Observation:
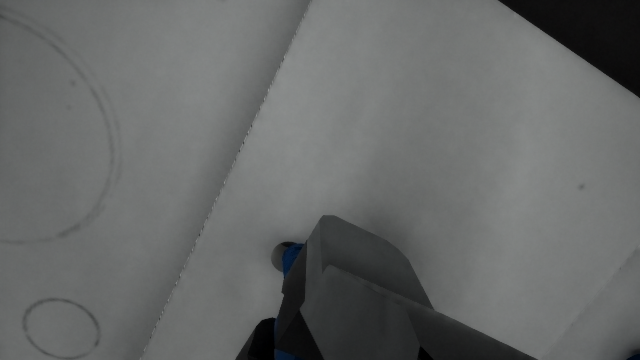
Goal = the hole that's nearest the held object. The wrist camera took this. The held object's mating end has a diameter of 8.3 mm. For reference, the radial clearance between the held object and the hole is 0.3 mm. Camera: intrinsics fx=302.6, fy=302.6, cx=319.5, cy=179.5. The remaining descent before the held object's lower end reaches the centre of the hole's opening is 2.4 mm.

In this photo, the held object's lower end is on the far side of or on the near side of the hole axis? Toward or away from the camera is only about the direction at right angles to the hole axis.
Near side
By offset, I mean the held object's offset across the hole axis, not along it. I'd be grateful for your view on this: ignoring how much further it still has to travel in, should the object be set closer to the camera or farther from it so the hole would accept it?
farther
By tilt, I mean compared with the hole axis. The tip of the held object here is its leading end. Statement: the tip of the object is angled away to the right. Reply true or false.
false
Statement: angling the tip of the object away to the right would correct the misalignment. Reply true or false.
true
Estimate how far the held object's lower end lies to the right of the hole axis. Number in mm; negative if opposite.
2.5
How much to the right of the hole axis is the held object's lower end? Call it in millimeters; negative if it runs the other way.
2.5
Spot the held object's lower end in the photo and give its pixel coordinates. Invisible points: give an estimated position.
(298, 256)
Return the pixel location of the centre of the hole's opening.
(288, 257)
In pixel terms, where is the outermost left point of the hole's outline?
(271, 256)
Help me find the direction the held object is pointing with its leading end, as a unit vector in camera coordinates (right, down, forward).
[-0.16, -0.38, 0.91]
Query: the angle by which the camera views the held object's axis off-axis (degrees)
37 deg
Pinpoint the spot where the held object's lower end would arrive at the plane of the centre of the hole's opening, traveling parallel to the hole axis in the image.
(298, 251)
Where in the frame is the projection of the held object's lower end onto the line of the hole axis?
(288, 262)
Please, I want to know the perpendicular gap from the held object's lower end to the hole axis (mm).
3.2 mm
